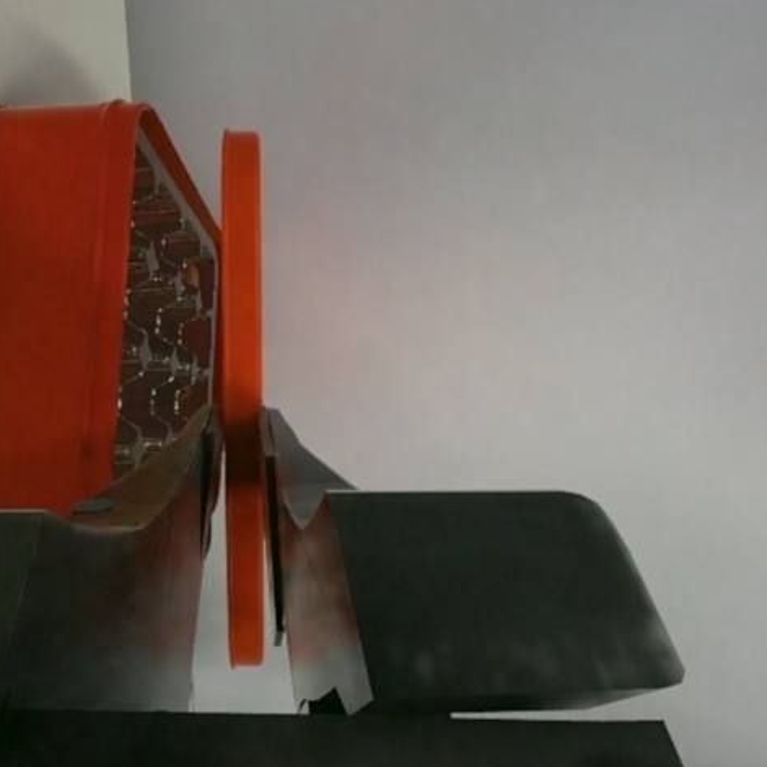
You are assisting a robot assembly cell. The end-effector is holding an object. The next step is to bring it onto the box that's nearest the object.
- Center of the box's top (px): (193, 365)
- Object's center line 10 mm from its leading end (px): (256, 380)
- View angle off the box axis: 75°
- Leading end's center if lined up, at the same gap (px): (238, 366)
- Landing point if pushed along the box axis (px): (191, 379)
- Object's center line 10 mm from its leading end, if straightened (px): (256, 381)

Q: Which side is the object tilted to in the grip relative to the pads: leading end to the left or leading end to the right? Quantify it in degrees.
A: Left, 90°

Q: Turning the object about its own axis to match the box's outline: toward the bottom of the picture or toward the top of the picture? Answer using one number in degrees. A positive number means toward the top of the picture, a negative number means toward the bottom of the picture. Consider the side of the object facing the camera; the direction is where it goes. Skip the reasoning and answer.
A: 10

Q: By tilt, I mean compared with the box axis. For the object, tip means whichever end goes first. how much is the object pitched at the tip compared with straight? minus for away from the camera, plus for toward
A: +7°

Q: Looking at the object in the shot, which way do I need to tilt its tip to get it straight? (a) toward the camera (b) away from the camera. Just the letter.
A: b

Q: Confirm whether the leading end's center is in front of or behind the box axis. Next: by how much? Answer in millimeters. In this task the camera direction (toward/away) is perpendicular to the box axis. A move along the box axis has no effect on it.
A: Hard to tell from this view: probably between 11.0 mm in front and 3.0 mm behind. A closer look or another angle would help.
